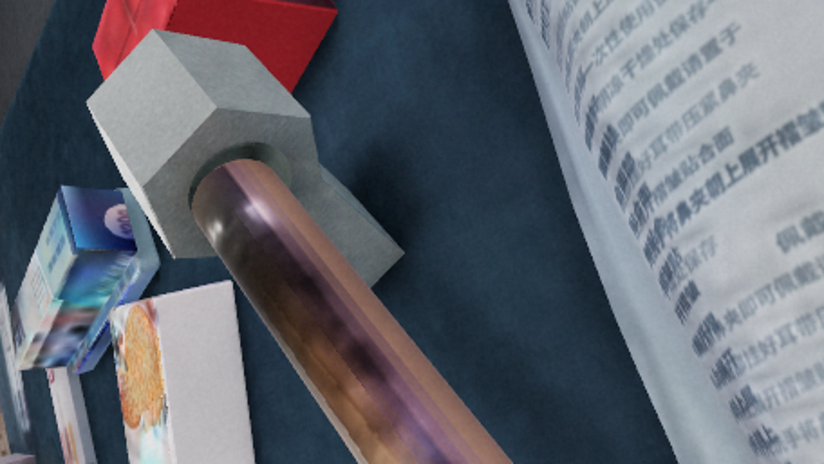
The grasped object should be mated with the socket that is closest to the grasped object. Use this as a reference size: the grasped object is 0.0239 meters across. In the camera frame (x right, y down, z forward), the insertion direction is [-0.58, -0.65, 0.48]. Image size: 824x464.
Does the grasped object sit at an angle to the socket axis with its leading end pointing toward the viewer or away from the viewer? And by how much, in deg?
away, 1°
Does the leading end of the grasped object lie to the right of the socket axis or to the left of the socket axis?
left
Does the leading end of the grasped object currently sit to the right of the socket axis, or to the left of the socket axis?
left
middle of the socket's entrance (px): (242, 189)
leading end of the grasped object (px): (235, 195)
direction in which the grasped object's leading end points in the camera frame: [-0.58, -0.65, 0.50]
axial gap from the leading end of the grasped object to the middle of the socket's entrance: 0.4 mm
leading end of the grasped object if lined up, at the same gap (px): (242, 190)
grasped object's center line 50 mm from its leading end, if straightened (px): (330, 322)
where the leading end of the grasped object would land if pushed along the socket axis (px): (234, 195)
